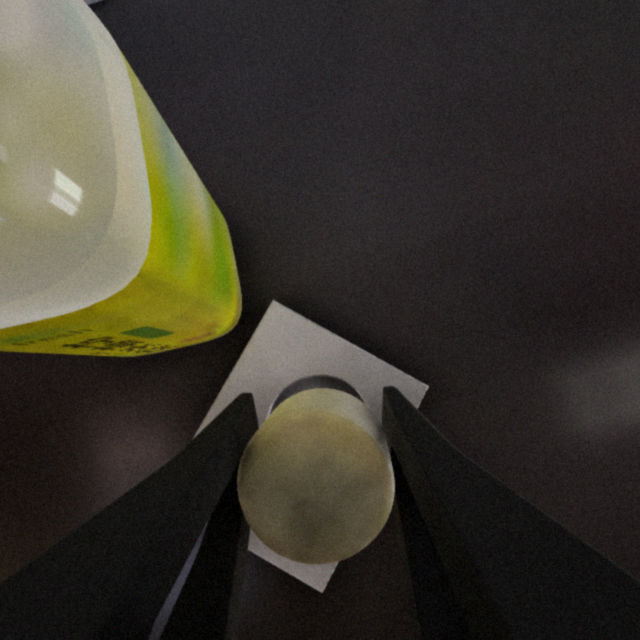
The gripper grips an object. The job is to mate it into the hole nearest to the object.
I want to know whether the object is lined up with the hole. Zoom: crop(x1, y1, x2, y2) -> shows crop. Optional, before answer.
crop(150, 300, 430, 580)
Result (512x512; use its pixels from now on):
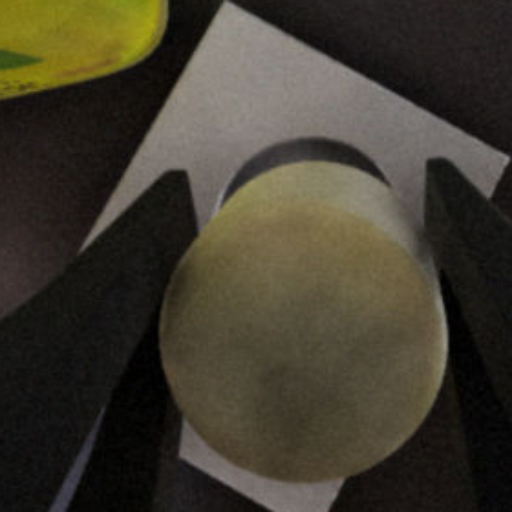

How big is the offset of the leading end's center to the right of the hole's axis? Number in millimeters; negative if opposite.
0

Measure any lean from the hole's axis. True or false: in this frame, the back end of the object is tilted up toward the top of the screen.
False

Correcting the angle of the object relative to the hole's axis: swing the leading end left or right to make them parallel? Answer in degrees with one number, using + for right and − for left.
-6
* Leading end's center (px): (315, 280)
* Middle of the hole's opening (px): (309, 237)
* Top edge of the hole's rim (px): (309, 136)
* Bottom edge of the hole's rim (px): (309, 343)
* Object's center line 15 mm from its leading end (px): (305, 324)

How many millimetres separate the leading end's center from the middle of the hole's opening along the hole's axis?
Can't tell exactly when looking along the axis: roughly 33 to 49 mm. A side view would help.
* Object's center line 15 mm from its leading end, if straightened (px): (318, 306)
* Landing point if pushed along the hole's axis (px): (310, 239)
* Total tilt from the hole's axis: 10 deg
